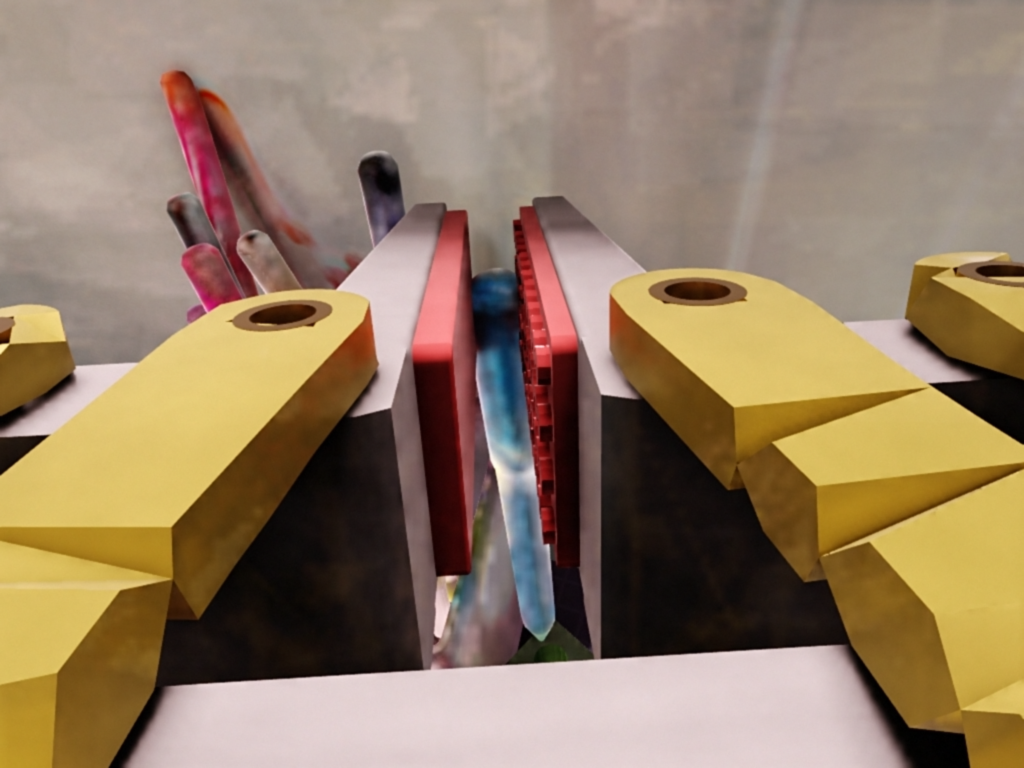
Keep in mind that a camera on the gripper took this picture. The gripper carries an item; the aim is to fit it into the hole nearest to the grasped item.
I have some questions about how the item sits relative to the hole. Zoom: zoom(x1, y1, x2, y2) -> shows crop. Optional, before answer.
zoom(490, 570, 620, 700)
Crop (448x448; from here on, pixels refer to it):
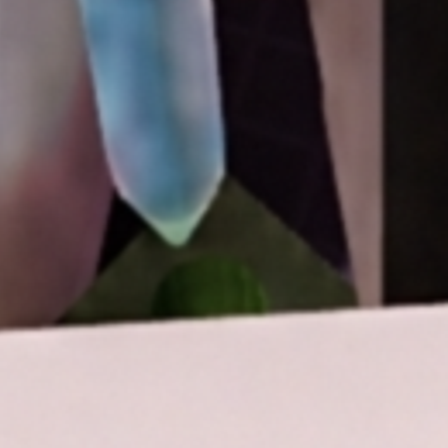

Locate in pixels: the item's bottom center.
[177, 235]

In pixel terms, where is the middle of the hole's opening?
[210, 315]

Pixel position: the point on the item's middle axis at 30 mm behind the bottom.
[155, 71]

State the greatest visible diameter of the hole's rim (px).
122 px

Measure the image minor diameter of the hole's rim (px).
118 px

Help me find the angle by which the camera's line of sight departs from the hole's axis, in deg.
18.9°

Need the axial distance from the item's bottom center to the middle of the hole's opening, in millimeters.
7 mm

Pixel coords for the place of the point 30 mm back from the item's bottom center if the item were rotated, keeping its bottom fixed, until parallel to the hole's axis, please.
[152, 79]

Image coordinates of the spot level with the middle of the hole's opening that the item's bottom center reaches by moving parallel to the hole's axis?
[181, 267]

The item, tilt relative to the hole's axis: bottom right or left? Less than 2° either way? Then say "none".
none

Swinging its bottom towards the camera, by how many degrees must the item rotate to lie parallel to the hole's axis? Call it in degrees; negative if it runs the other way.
-1.1

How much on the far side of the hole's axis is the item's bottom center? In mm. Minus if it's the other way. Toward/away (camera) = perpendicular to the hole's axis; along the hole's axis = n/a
4

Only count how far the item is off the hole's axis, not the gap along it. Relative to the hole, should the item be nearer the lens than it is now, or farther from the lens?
Nearer

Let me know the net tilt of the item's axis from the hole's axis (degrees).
1.3°
